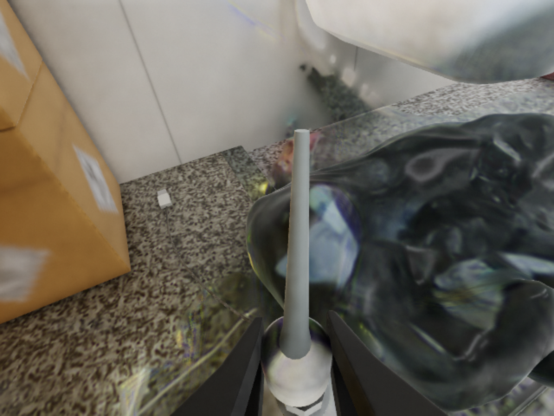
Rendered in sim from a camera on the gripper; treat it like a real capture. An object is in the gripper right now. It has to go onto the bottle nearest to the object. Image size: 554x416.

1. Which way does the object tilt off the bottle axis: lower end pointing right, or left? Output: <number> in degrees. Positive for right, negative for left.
0

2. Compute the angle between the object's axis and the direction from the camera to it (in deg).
19°

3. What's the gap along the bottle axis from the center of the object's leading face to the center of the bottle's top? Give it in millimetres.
Unclear when looking along the axis: roughly 0 to 9 mm. A side view would settle it.

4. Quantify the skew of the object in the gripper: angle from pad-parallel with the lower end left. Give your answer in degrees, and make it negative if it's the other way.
-1

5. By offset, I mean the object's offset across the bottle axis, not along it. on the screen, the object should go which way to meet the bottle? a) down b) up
a

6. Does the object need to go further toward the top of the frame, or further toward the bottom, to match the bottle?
Further toward the bottom

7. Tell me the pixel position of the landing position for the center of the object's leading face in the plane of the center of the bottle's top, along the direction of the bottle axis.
(297, 373)

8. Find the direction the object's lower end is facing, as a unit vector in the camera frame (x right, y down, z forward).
[0.07, 0.74, 0.66]

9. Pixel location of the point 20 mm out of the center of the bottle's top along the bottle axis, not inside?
(301, 365)

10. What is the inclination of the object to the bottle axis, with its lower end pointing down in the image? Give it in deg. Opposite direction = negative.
3

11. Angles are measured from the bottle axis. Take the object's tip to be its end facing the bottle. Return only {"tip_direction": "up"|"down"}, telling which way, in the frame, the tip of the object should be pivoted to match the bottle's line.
{"tip_direction": "up"}

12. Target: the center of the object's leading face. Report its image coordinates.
(296, 368)

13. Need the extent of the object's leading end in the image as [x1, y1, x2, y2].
[264, 335, 329, 406]

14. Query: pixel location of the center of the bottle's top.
(301, 380)

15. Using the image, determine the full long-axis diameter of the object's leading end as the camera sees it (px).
72 px

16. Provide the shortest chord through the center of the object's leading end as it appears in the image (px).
65 px

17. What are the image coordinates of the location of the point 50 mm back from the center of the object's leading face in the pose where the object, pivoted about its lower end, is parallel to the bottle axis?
(293, 310)
